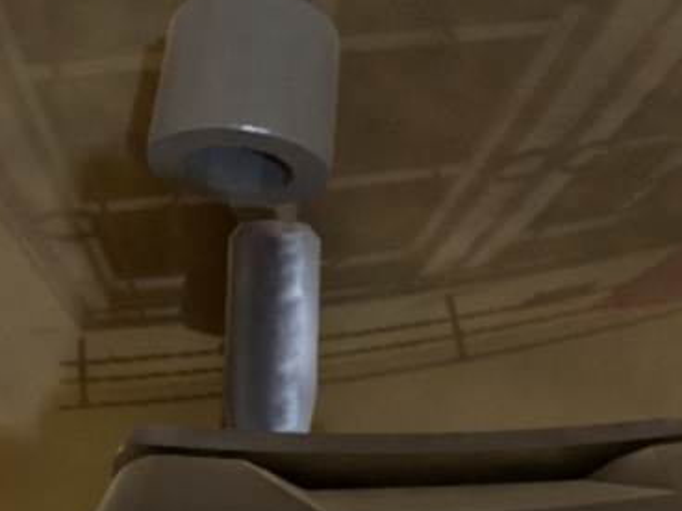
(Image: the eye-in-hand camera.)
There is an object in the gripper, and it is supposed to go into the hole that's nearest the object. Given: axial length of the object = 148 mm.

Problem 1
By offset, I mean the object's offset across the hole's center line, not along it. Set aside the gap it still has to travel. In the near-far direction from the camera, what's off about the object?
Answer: It's too far from the camera.
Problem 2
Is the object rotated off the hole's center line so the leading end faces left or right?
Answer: left
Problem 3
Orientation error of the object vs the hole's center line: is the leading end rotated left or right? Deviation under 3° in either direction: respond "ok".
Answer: left
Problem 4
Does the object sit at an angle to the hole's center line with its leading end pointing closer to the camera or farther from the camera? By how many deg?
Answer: closer, 13°
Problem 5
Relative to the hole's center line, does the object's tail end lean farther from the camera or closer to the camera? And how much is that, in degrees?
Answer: farther, 13°
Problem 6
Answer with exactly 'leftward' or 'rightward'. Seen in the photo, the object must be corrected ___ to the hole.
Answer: leftward
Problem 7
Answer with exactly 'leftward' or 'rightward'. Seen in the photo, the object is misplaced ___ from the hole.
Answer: rightward
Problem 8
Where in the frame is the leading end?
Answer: (275, 225)
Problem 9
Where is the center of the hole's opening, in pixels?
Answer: (237, 170)
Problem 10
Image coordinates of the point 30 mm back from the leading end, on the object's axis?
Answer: (271, 385)
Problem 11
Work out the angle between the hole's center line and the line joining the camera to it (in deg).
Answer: 66°
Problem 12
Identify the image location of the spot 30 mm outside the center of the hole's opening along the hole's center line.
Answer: (217, 326)
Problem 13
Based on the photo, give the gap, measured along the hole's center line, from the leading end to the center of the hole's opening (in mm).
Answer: 8.7 mm
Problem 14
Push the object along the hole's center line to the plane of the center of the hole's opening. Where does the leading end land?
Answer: (279, 182)
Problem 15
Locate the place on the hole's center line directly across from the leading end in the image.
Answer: (232, 213)
